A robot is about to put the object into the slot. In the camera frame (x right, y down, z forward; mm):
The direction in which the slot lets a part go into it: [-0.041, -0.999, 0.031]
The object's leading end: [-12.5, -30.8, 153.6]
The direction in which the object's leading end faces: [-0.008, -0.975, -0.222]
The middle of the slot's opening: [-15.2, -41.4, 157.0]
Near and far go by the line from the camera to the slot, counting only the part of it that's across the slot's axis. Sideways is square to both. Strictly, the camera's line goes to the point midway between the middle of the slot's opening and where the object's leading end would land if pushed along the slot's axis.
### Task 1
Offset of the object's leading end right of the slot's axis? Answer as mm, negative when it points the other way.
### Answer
+2

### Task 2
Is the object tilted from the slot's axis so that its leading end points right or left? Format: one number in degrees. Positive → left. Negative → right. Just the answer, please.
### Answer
-1

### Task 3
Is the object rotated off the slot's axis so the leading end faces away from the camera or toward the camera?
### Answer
Toward

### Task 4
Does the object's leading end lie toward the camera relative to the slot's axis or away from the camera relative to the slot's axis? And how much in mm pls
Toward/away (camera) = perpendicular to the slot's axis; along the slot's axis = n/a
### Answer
Toward, 3 mm
